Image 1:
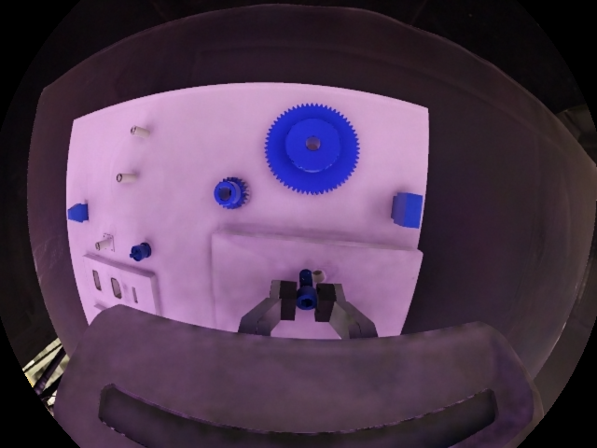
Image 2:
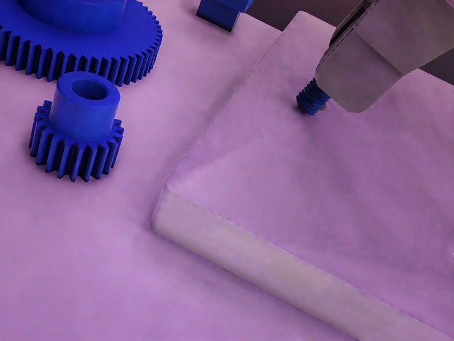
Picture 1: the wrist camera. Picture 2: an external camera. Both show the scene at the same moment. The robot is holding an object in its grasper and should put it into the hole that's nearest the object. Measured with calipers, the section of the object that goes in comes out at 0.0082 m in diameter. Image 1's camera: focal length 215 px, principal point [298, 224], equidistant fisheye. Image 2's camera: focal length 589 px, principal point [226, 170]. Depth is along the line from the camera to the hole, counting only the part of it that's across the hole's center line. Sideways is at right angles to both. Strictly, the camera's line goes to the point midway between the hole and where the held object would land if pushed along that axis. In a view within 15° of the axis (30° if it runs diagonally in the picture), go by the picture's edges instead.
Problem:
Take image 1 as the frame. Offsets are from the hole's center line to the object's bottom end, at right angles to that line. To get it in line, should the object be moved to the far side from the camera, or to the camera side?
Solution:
To the far side from the camera, 4 mm.
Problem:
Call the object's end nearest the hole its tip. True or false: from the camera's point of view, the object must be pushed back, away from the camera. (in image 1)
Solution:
True
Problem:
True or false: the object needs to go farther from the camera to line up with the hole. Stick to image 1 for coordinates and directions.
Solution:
True
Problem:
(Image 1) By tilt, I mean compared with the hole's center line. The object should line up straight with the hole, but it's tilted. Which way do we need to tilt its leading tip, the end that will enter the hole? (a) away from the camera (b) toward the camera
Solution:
a
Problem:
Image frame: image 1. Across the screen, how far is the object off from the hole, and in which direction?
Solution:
8 mm to the left
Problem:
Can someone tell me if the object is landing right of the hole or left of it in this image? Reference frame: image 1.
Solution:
It's landing left of it.
